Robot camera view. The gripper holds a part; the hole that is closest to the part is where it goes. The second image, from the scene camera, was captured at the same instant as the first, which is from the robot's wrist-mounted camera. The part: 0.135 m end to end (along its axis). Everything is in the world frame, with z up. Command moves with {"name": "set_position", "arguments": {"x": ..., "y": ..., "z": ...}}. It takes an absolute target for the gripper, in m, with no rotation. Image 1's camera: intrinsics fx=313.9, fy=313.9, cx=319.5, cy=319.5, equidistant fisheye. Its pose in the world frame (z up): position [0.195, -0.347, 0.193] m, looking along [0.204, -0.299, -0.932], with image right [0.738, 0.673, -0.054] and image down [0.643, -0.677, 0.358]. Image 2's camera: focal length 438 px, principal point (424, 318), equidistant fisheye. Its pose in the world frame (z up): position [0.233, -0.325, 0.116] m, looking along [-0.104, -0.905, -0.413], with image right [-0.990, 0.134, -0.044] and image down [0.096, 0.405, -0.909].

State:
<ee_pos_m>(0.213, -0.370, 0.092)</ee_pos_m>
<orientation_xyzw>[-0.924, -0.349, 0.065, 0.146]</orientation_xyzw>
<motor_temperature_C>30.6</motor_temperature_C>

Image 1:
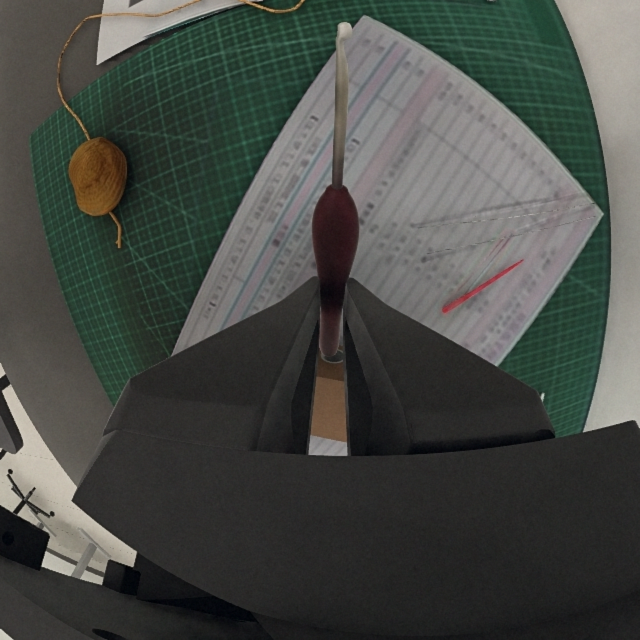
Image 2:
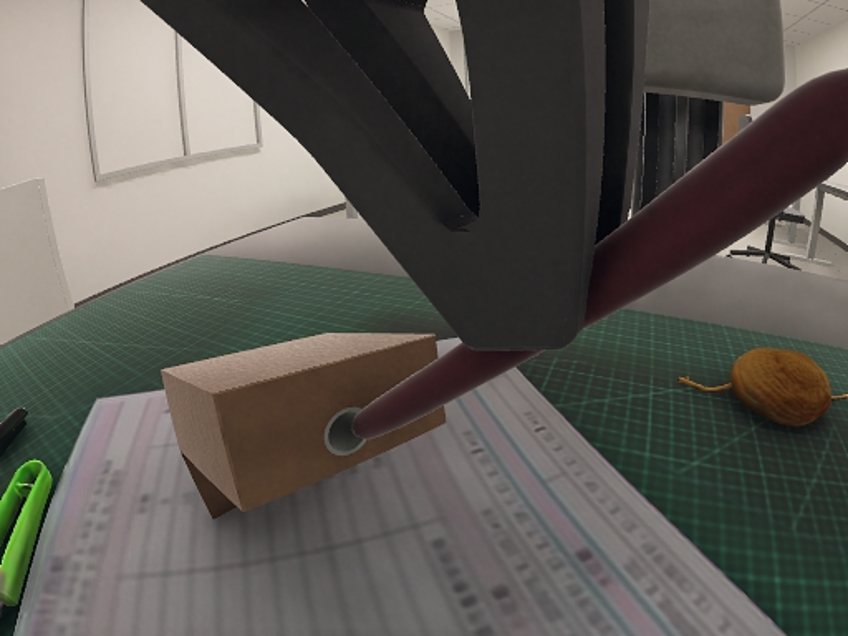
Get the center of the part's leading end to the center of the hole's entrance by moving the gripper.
{"name": "set_position", "arguments": {"x": 0.216, "y": -0.370, "z": 0.091}}
